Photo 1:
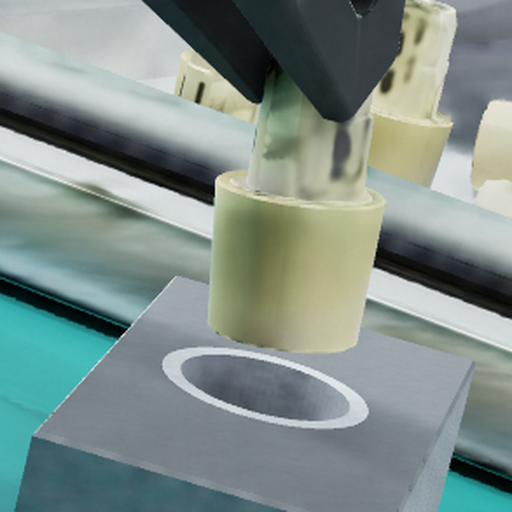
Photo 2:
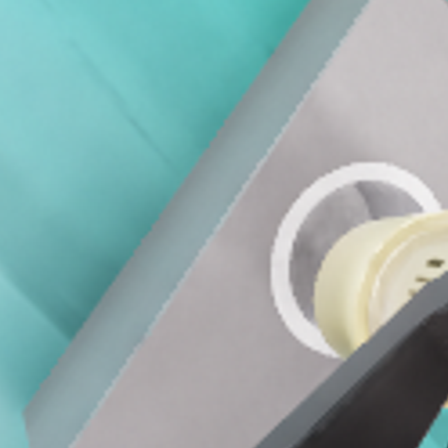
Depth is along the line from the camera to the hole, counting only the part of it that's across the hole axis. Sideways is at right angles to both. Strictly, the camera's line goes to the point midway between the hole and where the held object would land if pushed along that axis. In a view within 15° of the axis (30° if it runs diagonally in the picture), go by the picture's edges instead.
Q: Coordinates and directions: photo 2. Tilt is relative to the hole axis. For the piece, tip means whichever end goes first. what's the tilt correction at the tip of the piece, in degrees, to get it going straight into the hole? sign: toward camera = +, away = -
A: +6°
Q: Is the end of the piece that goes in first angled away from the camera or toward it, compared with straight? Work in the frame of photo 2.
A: away
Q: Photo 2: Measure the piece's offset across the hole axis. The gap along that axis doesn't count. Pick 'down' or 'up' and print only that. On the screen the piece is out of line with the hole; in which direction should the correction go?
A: up
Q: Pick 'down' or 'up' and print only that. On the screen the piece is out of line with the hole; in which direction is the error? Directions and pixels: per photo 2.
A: down
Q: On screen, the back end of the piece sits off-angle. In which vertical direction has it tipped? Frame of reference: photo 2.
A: Up
